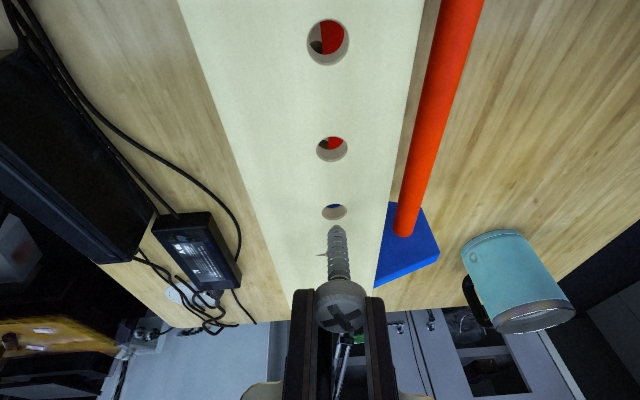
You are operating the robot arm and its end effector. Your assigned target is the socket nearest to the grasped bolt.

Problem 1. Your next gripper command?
Swing the grasped bolt's rear end 3 degrees to the right and 17 degrees away from the viewer, pivoting on its leading end. Then guide it straight in.
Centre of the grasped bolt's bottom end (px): [336, 229]
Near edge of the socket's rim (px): [333, 204]
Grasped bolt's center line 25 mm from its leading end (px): [338, 265]
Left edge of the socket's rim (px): [322, 213]
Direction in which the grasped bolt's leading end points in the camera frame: [0.02, -0.51, 0.86]
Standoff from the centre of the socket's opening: 11.3 mm
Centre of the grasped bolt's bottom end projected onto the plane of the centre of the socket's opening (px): [334, 212]
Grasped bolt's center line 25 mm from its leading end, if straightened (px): [342, 275]
